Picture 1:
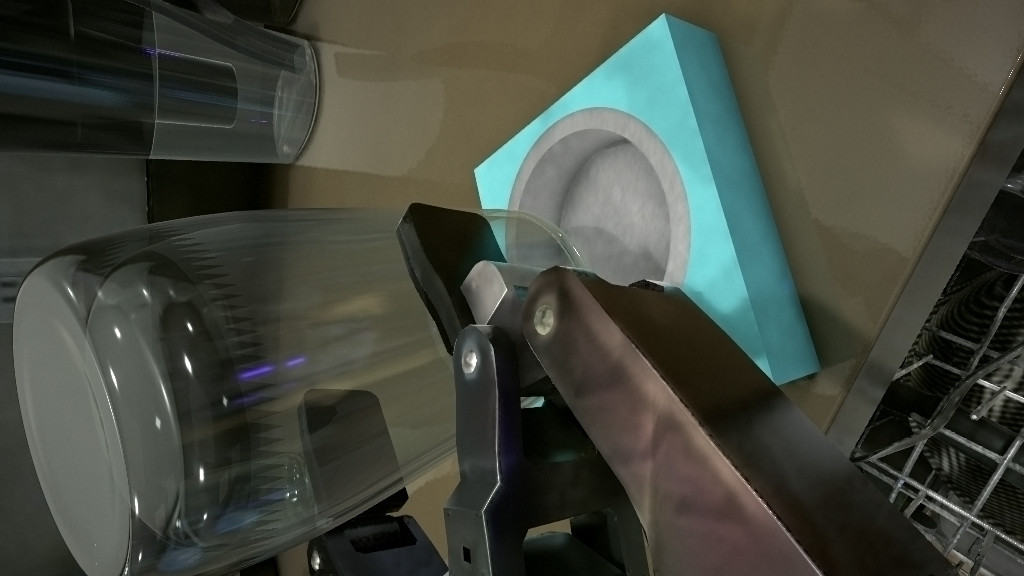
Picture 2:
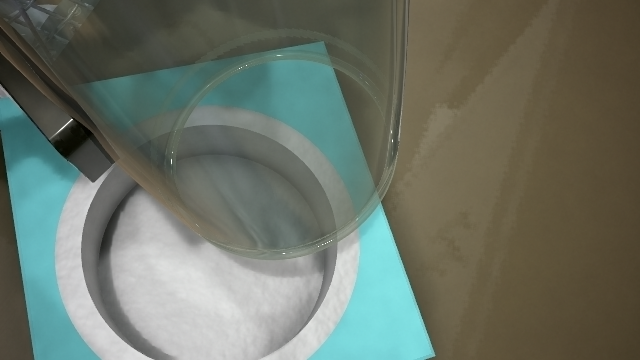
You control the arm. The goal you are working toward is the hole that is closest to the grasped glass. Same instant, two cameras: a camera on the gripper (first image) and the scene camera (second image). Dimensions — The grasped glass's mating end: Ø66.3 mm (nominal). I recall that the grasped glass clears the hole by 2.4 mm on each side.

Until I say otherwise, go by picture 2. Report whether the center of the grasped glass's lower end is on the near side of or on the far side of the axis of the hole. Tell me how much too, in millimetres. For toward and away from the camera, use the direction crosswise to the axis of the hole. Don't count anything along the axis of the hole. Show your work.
Picture 2: leading end at (280, 149), hole at (214, 238)
Picture 1: leading end at (515, 303), hole at (581, 237)
Let g be the gap along the axis, d the offset away from picture 2's camera, and s the offset to the right in picture 2
s ≈ 15.4 mm
In picture 2 it looks 23.0 mm out along the axis: 0.26 g + 0.95 d - 0.18 s = 23.0
In picture 1 it looks 22.4 mm out along the axis: 0.7 g + 0.02 d + 0.71 s = 22.4
Solving: g = 15.7 mm, d = 22.8 mm
Answer: 22.8 mm to the far side
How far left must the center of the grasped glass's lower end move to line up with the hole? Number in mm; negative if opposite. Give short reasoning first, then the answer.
Leading end at (280, 149), hole at (214, 238)
Gap along the axis ≈ 15.5 mm
Pushed straight in, it lands at (275, 169)
Its miss has a component of 53.1 px right
Scale that way ≈ 3.45 px/mm
Offset = 53.1 / 3.45 = 15.4 mm
Answer: 15.4
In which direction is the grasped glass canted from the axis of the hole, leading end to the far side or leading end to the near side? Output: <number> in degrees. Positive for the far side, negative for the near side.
-3
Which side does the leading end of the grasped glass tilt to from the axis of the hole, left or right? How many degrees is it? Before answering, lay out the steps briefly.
Leading end at (280, 149)
50 mm back along its center line: (233, 30)
If it were straight, that would be at (304, 46)
The difference has a component of 72.6 px left
At about 5.14 px/mm, that's 72.6 / 5.14 = 14.1 mm
Its back end leans asin(14.1 / 50) = 16° that way, so its leading end points right
Answer: 16° right
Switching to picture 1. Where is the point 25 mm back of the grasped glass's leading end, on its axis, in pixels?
(469, 316)
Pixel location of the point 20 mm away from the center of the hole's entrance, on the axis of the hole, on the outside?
(536, 238)
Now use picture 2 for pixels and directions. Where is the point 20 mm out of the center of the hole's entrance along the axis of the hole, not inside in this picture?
(212, 217)
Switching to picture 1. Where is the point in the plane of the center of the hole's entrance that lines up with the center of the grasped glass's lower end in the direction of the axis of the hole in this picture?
(549, 300)
